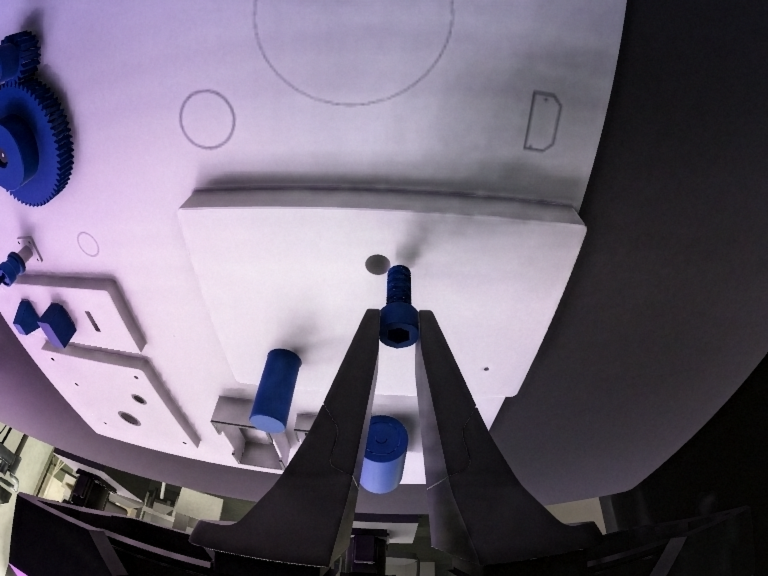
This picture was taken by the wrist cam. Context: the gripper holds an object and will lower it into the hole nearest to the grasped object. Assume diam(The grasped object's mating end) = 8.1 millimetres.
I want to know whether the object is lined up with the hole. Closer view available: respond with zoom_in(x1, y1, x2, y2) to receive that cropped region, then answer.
zoom_in(340, 230, 450, 340)
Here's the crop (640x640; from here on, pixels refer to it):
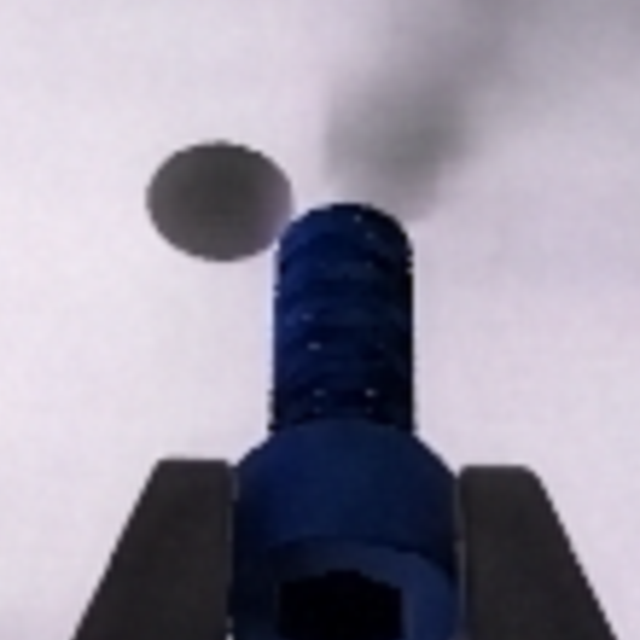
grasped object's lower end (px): (343, 248)
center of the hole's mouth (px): (220, 203)
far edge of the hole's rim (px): (219, 261)
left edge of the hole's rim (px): (147, 200)
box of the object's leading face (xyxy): [275, 195, 412, 299]
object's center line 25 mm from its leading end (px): (342, 565)
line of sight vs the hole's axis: 37 deg
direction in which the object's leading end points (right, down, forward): [0.03, -0.69, 0.73]
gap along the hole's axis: 4.9 mm
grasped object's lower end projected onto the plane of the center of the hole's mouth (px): (344, 200)
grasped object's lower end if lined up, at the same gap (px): (216, 251)
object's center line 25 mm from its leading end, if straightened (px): (340, 546)
